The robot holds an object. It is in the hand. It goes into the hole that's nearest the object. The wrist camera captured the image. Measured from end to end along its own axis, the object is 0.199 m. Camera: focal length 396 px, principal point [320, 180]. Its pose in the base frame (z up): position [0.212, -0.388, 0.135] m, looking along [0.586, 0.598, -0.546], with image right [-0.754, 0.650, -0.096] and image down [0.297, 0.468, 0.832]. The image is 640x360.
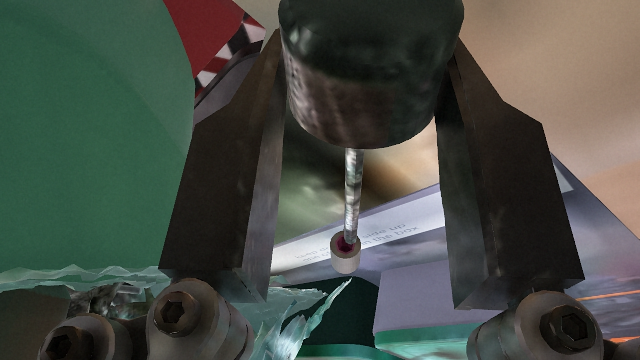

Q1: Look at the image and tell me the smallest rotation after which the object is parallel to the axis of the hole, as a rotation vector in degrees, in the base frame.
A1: [-1, 0, 1]
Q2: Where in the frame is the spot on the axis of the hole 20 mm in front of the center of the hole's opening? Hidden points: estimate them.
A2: [345, 227]
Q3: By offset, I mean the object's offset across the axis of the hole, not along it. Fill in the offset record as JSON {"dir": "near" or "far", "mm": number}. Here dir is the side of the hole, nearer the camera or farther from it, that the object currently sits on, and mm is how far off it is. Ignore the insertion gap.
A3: {"dir": "near", "mm": 2}
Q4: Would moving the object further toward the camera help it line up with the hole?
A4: No
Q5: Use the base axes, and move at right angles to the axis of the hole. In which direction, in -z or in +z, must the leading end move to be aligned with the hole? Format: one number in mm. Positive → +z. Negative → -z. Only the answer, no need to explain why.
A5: -2
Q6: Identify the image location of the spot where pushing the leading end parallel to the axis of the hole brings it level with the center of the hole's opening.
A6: [350, 247]
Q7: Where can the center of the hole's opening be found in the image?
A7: [345, 244]
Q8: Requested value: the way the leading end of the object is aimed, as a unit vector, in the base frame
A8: [0.62, 0.78, 0.01]
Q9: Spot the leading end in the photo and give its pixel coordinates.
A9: [350, 238]
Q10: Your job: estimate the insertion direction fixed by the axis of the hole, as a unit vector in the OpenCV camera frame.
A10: [0.05, 0.55, 0.83]
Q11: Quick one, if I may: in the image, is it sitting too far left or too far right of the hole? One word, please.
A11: right
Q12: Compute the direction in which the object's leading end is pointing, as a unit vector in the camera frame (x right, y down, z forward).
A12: [0.04, 0.56, 0.83]
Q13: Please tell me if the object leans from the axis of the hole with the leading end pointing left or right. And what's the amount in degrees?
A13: 0.7 degrees left
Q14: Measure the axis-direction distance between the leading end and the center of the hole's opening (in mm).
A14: 11
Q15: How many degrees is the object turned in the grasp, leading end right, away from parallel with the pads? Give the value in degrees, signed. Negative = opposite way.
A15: -0.7
